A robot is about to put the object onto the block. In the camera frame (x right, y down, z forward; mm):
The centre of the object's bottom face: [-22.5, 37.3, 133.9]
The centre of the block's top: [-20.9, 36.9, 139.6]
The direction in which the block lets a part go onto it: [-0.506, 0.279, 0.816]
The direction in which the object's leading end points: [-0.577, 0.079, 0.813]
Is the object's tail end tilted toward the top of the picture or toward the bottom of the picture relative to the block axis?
down

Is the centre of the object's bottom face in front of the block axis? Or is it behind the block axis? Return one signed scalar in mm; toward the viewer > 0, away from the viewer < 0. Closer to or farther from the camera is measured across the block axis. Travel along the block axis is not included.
4

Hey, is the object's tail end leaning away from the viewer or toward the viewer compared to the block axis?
away
